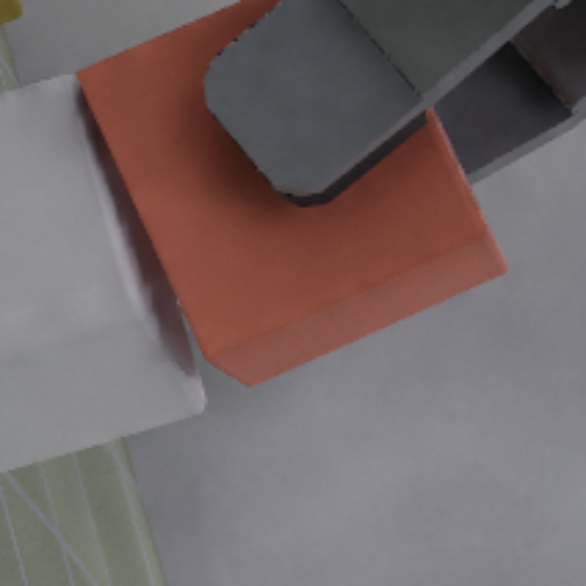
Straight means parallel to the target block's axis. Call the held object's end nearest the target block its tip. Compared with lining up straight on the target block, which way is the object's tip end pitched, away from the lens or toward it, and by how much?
Toward the lens, 2°
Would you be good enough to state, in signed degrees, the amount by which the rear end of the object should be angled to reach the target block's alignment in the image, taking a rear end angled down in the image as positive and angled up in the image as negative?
+5°
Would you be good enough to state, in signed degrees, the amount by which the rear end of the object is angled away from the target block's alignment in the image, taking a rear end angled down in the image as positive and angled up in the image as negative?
-5°
